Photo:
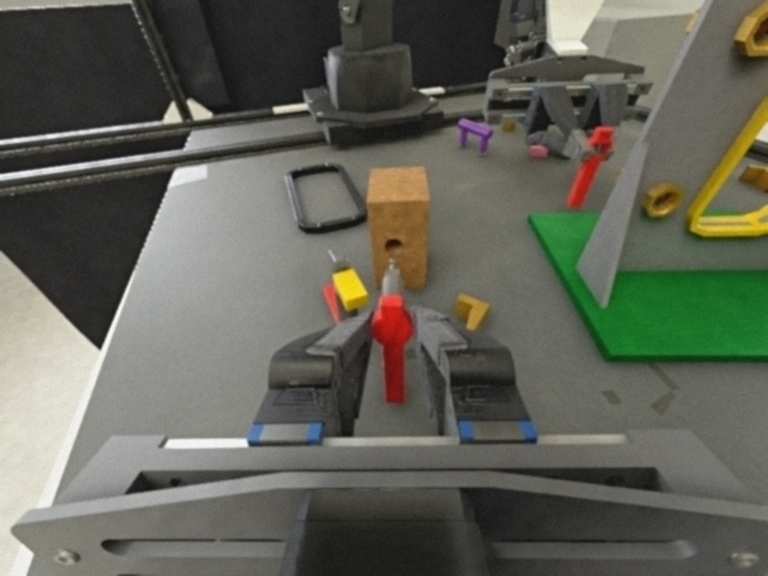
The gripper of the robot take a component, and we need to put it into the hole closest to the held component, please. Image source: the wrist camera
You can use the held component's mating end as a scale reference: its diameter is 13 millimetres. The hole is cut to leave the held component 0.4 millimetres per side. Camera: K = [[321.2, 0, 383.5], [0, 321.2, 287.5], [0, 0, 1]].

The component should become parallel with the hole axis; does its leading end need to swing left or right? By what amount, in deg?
0°

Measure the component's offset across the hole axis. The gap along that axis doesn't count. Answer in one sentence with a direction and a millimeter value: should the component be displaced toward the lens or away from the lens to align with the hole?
It should be displaced 2 mm toward the lens.

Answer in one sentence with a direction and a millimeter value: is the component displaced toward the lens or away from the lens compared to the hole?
It is displaced 2 mm away from the lens.

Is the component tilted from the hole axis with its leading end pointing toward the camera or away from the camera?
away

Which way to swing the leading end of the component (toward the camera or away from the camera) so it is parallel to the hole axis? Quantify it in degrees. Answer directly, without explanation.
toward, 12°
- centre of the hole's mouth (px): (393,246)
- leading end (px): (393,263)
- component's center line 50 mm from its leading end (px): (392,304)
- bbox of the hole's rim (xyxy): [384, 238, 403, 254]
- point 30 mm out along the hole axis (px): (393,273)
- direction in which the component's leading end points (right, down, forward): [0.03, -0.52, 0.85]
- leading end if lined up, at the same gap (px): (393,261)
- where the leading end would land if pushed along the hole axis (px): (393,248)
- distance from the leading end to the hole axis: 2 mm
